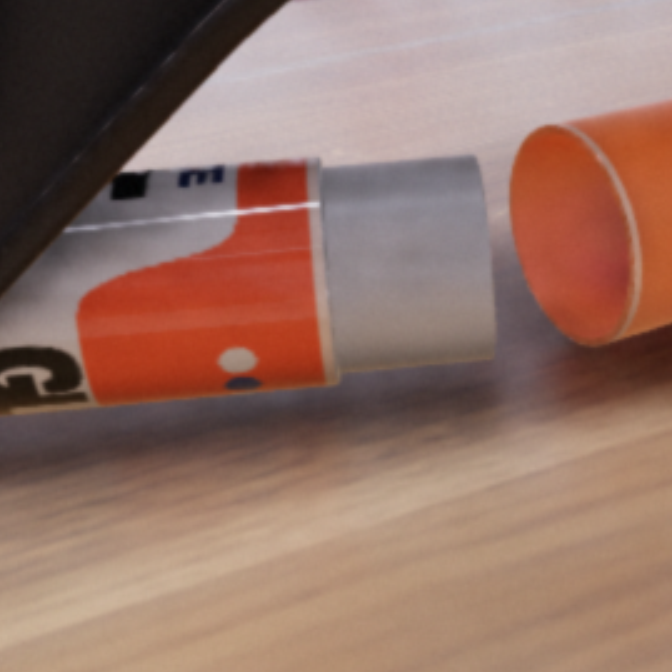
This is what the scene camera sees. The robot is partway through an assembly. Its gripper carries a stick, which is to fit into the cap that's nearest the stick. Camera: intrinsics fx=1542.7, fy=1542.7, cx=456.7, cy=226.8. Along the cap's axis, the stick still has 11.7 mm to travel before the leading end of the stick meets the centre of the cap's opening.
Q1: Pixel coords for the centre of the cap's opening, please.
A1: (567, 236)

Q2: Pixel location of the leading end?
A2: (483, 256)

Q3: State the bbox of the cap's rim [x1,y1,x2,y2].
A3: [512, 133, 628, 339]

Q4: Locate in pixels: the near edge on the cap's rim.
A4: (622, 222)

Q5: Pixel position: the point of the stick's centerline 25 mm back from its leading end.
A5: (269, 275)

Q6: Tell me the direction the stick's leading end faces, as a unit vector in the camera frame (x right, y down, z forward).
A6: [0.99, -0.09, 0.06]

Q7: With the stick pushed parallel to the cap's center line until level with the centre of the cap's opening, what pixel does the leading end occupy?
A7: (567, 234)

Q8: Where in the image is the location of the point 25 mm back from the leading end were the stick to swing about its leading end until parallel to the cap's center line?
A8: (287, 307)

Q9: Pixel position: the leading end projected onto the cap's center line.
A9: (483, 258)

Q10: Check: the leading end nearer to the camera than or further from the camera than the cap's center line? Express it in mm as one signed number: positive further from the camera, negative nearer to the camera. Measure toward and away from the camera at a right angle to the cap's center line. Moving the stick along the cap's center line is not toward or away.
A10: 0

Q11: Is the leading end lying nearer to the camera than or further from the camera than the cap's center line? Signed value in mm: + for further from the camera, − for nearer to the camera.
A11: 0

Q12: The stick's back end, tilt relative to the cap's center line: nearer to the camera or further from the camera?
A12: further

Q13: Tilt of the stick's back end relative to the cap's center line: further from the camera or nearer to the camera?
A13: further

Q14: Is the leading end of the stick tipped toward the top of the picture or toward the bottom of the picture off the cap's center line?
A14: down

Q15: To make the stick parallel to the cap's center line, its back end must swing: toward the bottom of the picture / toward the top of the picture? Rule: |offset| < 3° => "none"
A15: down
